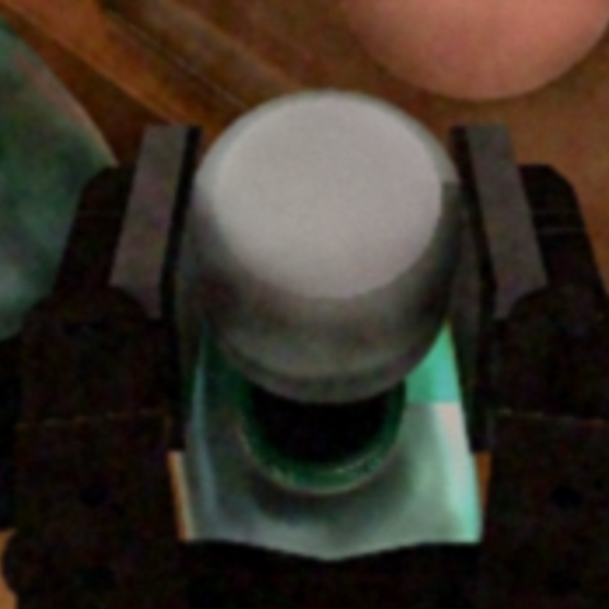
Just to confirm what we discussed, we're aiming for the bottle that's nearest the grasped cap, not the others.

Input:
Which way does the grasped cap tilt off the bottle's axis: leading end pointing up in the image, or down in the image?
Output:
Down
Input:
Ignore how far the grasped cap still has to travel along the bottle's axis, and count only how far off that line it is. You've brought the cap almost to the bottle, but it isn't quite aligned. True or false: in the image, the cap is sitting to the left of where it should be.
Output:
False
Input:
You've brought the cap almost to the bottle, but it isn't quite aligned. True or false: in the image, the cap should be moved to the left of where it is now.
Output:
True
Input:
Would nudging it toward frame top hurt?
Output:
Yes
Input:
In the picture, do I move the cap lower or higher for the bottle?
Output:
Move it lower in the picture.
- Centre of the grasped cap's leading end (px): (325, 287)
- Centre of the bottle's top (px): (319, 390)
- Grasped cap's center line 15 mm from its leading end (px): (326, 232)
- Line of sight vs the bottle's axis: 8°
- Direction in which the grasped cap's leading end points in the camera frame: [0.02, 0.45, 0.90]
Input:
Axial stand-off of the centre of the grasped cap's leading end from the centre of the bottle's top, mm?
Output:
Hard to tell when looking along the axis: roughly 3 to 22 mm. A side view would help.
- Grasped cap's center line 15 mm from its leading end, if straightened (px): (325, 260)
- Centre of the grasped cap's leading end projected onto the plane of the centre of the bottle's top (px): (325, 297)
